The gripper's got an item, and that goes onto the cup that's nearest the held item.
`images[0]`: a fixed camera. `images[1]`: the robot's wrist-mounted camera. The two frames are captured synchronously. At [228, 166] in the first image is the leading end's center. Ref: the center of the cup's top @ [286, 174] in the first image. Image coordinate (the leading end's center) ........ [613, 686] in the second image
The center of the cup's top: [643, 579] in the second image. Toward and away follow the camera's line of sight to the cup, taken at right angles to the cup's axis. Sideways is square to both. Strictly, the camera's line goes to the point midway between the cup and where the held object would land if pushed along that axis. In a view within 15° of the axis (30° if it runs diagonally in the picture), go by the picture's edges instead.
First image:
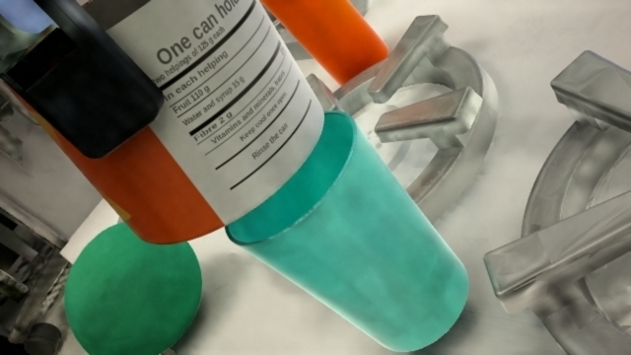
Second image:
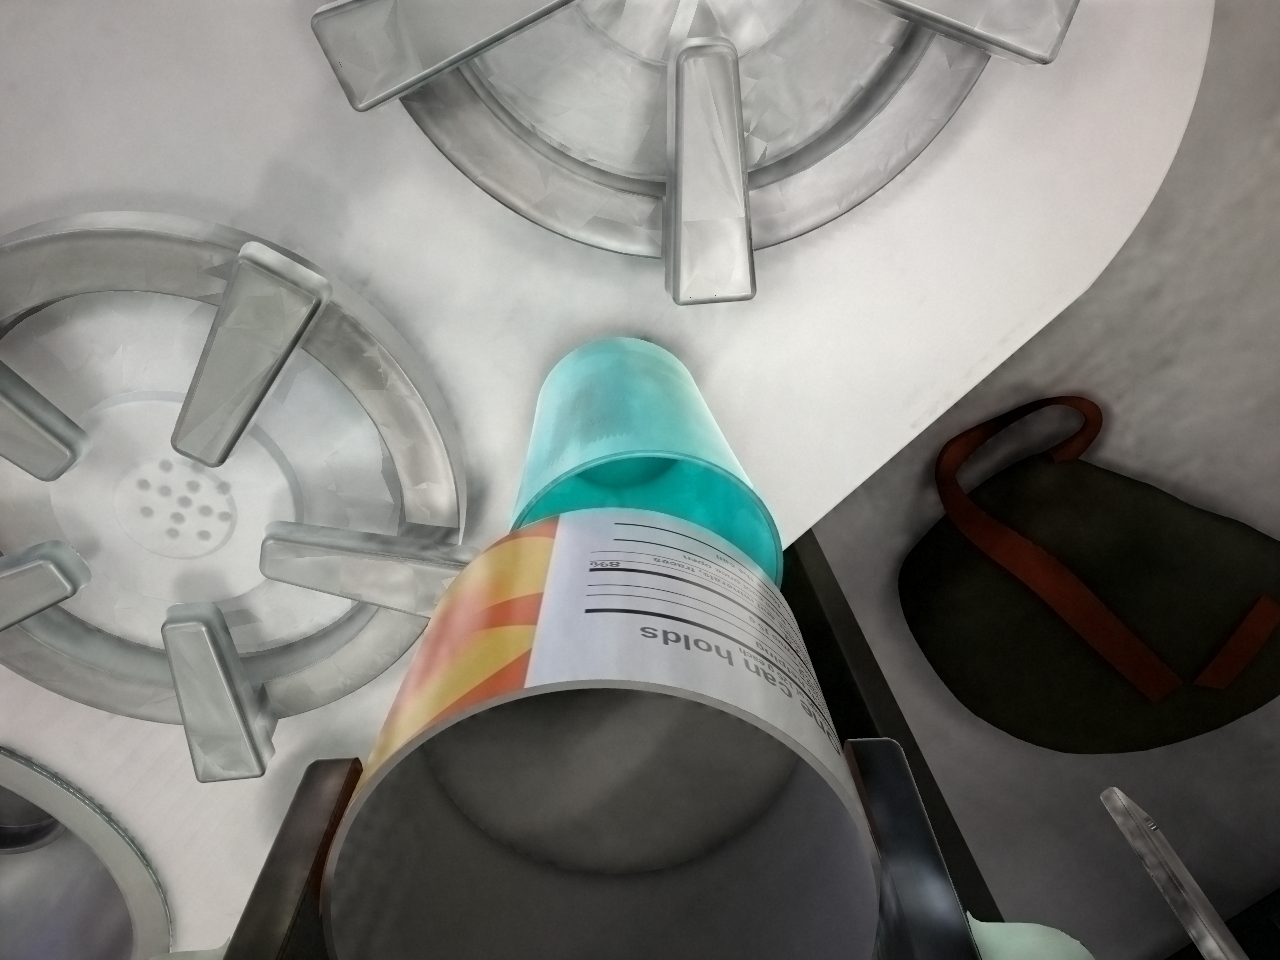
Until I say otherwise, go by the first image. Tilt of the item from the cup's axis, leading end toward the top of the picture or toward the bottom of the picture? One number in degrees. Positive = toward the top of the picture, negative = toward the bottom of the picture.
-11
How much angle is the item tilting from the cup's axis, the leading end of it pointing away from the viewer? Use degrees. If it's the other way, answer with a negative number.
+2
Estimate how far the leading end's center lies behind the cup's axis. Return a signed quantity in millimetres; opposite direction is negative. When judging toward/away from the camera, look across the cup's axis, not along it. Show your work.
The first image: leading end at [228, 166], cup at [286, 174]
The second image: leading end at [613, 686], cup at [643, 579]
Let g be the gap along the axis, d the offset away from the first image's camera, and s the offset downward in the first image
s ≈ 9.8 mm
In the first image it looks 14.0 mm out along the axis: 0.9 g + 0.44 d - 0.01 s = 14.0
In the second image it looks -7.6 mm across the axis (right is positive): -0.92 d + 0.39 s = -7.6
Solving: g = 9.6 mm, d = 12.4 mm
So: +12.4
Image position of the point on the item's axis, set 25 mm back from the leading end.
[179, 98]
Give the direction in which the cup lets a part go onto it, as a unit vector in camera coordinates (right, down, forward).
[0.63, 0.62, 0.47]
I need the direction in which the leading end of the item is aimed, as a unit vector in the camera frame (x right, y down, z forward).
[0.47, 0.74, 0.48]
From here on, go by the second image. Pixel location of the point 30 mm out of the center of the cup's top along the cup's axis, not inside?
[661, 697]
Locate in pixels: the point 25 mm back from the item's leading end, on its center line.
[610, 774]
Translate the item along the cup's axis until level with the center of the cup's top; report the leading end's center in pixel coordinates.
[610, 650]
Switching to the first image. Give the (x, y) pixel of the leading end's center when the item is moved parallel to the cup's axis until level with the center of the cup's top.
[250, 186]
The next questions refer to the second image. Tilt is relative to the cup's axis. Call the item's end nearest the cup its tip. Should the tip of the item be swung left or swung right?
It should be swung left.
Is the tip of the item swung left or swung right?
It's swung right.
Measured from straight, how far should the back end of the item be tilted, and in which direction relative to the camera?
11°, away from the camera
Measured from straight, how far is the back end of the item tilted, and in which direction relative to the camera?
11°, toward the camera
